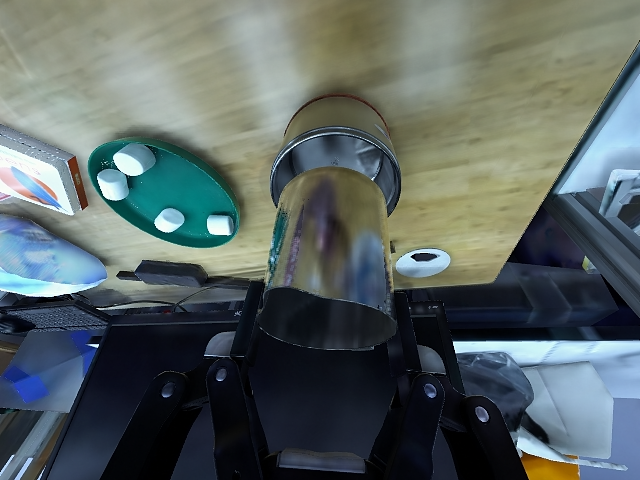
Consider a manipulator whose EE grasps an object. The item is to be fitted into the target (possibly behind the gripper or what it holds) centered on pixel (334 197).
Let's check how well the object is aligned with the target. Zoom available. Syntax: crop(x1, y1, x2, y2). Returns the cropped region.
crop(170, 40, 520, 390)
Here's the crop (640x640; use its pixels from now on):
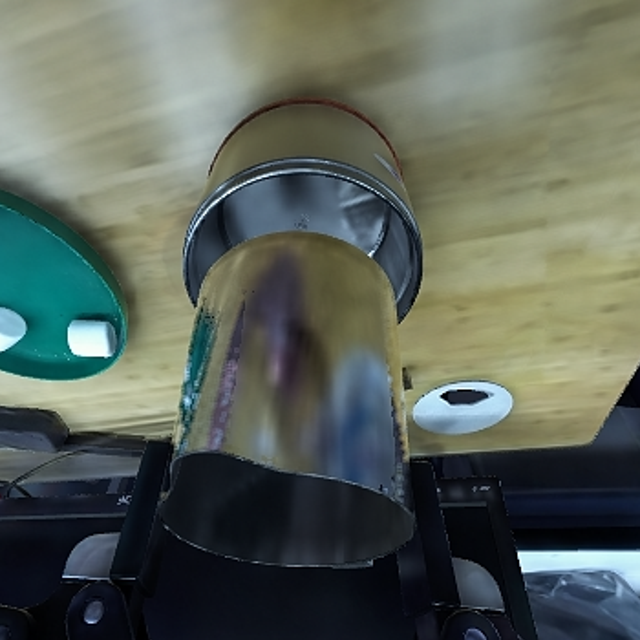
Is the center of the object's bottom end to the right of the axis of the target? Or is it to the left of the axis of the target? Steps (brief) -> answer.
Leading end at (295, 317), target at (300, 287)
Gap along the axis ≈ 32.8 mm
Pushed straight in, it lands at (297, 269)
Its miss has a component of 3.2 px to the left
Scale that way ≈ 2.12 px/mm
Offset = 3.2 / 2.12 = 1.5 mm
So: Left
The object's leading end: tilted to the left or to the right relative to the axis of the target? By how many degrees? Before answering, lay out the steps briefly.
Leading end at (295, 317)
50 mm back along its center line: (290, 420)
If it were straight, that would be at (290, 421)
The difference has a component of 0.4 px to the left
At about 3.03 px/mm, that's 0.4 / 3.03 = 0.1 mm
Its tail end leans asin(0.1 / 50) = 0° that way
So: 0°
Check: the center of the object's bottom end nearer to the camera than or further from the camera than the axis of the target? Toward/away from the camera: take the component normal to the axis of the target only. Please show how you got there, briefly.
Leading end at (295, 317), target at (300, 287)
Gap along the axis ≈ 32.8 mm
Pushed straight in, it lands at (297, 269)
Its miss has a component of 18.8 px nearer to the camera
Scale that way ≈ 1.72 px/mm
Offset = 18.8 / 1.72 = 10.9 mm
So: Nearer
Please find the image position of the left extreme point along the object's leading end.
(199, 314)
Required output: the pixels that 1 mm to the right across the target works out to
2.1
